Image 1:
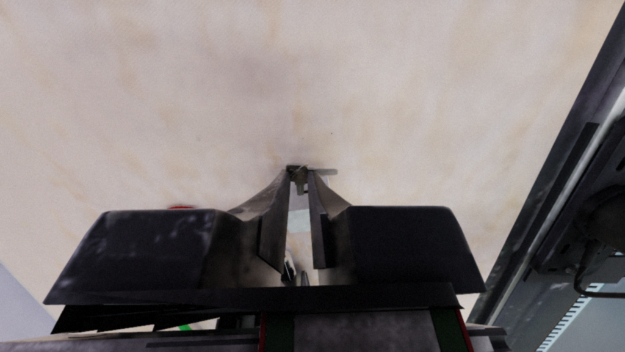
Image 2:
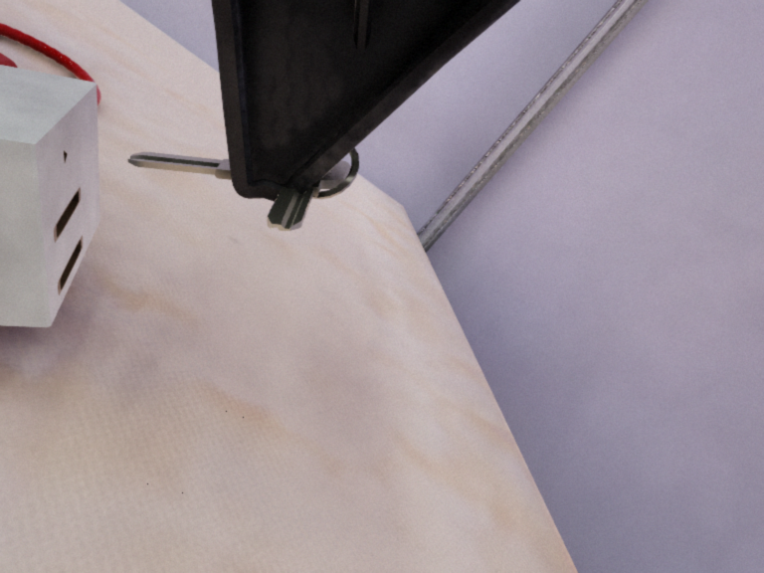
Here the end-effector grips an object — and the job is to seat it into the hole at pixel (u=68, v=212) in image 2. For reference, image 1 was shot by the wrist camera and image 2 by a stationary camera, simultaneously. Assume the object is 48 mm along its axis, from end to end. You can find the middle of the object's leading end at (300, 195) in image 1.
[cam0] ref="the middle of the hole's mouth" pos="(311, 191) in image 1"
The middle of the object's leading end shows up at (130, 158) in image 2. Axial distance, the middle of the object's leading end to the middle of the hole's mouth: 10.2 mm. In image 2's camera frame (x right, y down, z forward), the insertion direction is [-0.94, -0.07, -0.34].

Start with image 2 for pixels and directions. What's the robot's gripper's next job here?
Swing the object's rear end 13° further from the camera, pivoting on its leading end. Shift the object 12.5 mm toward the bottom of the picture and 3.2 mm nearer to the camera. Then push it straight in.
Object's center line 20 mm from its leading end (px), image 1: (299, 182)
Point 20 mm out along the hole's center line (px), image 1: (306, 177)
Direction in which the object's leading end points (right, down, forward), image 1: [-0.03, 0.56, 0.83]
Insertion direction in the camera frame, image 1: [0.18, 0.64, 0.75]
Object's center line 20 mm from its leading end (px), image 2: (228, 169)
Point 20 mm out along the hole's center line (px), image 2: (176, 224)
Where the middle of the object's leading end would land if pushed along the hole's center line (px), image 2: (75, 150)
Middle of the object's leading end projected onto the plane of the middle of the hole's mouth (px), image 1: (303, 201)
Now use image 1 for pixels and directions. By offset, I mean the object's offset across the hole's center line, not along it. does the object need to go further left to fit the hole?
no
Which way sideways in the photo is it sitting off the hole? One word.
left
